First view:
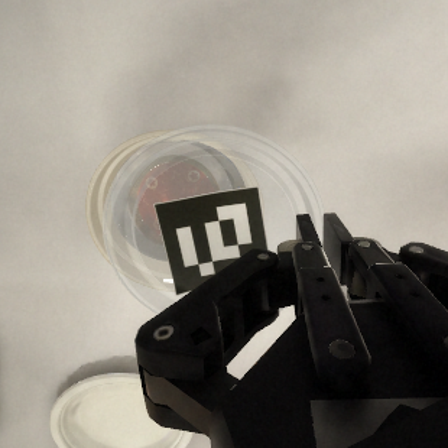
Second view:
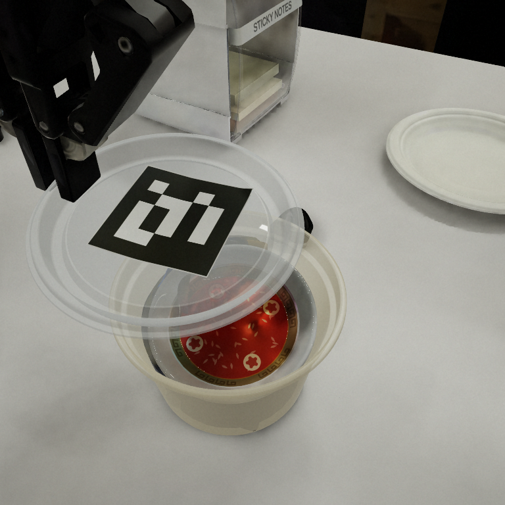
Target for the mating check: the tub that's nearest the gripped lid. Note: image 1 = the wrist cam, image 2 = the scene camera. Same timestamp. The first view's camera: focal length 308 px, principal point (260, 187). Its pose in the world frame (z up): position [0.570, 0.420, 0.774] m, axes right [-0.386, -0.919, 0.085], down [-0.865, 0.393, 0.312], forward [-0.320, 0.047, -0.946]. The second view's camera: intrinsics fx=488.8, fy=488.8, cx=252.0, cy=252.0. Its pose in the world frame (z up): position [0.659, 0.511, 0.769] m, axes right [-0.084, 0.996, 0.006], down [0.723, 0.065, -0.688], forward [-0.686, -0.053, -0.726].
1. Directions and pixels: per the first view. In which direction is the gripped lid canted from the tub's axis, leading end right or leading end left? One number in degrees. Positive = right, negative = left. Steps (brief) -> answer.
Leading end at (217, 232)
10 mm back along its center line: (215, 239)
If it were straight, that would be at (216, 240)
The difference has a component of 1.3 px left
At about 1.87 px/mm, that's 1.3 / 1.87 = 0.7 mm
Its tail end leans asin(0.7 / 10) = 4° that way, so its leading end points right
Answer: 4
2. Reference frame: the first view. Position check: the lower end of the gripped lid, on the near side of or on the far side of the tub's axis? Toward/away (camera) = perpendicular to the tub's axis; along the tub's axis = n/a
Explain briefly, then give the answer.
The first view: leading end at (217, 232), tub at (177, 218)
The second view: leading end at (170, 229), tub at (228, 286)
Let g be the gap along the axis, d the offset away from the first view's camera, and s the offset to the right in the first view
s ≈ 25.0 mm
In the first view it looks -0.6 mm out along the axis: 0.43 g + 0.89 d - 0.12 s = -0.6
In the second view it looks 27.4 mm out along the axis: 0.64 g + 0.51 d + 0.58 s = 27.4
Solving: g = 29.3 mm, d = -11.5 mm
Answer: near side
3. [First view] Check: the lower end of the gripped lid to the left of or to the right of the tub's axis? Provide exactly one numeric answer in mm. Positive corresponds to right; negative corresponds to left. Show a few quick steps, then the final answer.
Leading end at (217, 232), tub at (177, 218)
Gap along the axis ≈ 29.8 mm
Pushed straight in, it lands at (219, 211)
Its miss has a component of 38.7 px right
Scale that way ≈ 1.55 px/mm
Offset = 38.7 / 1.55 = 25.0 mm
Answer: 25.0
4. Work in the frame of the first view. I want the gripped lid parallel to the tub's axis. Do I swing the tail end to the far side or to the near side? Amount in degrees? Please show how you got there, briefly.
If it were straight, the gripped lid would be seen about 26° from end-on
It's seen about 25° from end-on
Its tail end leans 26 - 25 = 1° to the near side, so its leading end points to the far side
Answer: 1° to the far side
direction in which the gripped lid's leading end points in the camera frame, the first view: [-0.03, -0.27, 0.96]
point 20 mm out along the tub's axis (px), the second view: (227, 259)
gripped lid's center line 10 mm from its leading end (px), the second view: (168, 213)
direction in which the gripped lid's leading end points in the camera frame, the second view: [-0.04, 0.64, 0.77]
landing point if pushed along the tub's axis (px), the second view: (177, 272)
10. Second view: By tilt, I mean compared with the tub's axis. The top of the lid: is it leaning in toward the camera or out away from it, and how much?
In toward the camera, 4 degrees
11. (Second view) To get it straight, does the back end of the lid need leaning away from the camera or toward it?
Away from the camera
